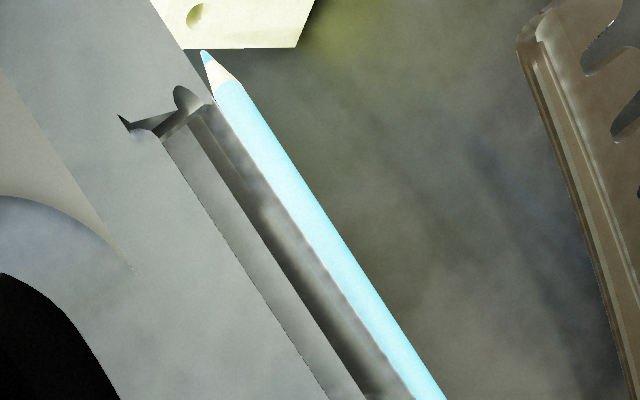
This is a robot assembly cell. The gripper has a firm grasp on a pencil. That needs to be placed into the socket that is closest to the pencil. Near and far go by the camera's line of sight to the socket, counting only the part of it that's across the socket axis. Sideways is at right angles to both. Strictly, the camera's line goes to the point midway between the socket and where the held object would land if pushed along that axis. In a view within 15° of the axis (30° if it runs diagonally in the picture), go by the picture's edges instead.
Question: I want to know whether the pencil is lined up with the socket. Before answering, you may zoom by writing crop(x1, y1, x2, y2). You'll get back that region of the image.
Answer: crop(120, 0, 290, 170)
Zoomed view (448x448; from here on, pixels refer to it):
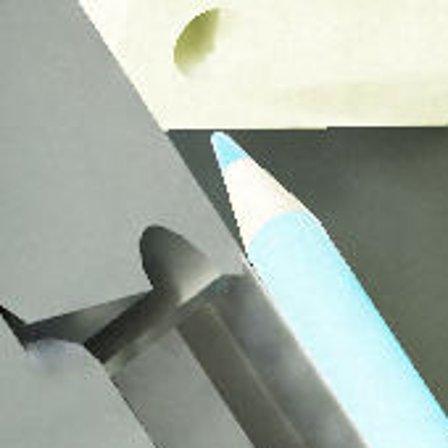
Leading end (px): (216, 134)
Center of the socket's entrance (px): (209, 44)
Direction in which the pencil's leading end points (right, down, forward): [-0.49, -0.74, 0.46]
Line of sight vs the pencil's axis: 48°
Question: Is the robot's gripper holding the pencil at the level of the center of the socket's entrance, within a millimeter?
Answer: No
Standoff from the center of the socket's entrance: 5.9 mm
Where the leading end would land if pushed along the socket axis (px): (184, 100)
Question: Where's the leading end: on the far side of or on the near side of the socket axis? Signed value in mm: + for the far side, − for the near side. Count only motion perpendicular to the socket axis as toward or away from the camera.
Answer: 2.9
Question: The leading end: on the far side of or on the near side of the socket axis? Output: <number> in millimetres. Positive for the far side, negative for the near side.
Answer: 2.9
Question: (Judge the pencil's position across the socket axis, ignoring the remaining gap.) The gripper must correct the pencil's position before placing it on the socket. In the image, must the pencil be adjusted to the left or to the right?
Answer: To the right
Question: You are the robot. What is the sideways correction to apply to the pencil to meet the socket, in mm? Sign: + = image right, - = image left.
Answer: +5.4 mm
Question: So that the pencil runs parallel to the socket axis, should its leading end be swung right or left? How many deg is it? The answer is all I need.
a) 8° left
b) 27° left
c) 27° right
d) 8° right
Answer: a
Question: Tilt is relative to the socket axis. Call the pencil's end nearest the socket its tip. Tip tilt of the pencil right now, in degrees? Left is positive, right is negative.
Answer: -8°
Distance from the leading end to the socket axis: 6.1 mm
